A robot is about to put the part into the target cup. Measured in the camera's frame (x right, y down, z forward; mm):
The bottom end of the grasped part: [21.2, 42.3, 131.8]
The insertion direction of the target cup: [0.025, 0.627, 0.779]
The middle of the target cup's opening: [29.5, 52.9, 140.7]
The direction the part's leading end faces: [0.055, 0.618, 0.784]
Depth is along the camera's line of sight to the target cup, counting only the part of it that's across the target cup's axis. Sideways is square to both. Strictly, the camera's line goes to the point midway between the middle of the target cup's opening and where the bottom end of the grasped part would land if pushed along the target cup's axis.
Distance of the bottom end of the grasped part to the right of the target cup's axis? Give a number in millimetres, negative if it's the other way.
-8.3

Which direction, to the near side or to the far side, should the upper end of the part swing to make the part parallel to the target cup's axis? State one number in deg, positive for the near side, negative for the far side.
-1.2

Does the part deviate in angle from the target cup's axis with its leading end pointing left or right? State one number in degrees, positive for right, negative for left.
+1.4
